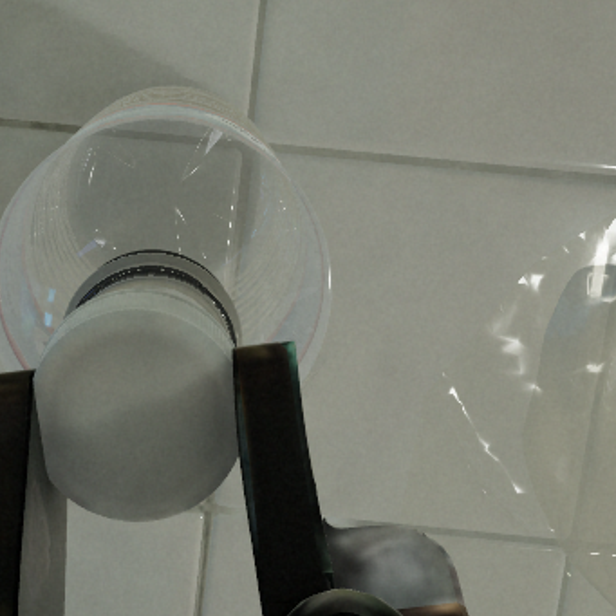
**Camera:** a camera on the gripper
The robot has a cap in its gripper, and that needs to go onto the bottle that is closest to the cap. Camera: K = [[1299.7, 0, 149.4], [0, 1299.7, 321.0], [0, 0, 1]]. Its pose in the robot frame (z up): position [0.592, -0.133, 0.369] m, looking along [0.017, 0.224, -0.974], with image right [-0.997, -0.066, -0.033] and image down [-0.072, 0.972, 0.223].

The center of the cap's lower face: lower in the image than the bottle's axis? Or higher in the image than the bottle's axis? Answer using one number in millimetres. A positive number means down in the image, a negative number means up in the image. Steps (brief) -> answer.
Leading end at (140, 391), bottle at (148, 360)
Gap along the axis ≈ 27.3 mm
Pushed straight on, it lands at (148, 339)
Its miss has a component of 21.1 px up in the image
Scale that way ≈ 6.77 px/mm
Offset = 21.1 / 6.77 = 3.1 mm
Final answer: -3.1
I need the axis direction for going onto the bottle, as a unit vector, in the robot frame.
[0.00, 0.00, -1.00]
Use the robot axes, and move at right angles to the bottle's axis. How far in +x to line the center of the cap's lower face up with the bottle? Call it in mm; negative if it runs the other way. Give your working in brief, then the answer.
Move right ≈ 0.1 mm, along [-1.00, -0.07, 0.00]
Move down in the image ≈ 3.1 mm, along [-0.07, 1.00, 0.00]
x: 0.1 × -1.0 + 3.1 × -0.07 = -0.3 mm
Final answer: -0.3
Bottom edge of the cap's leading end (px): (140, 492)
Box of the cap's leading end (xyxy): [36, 288, 245, 492]
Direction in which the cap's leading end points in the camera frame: [0.03, -0.19, 0.98]
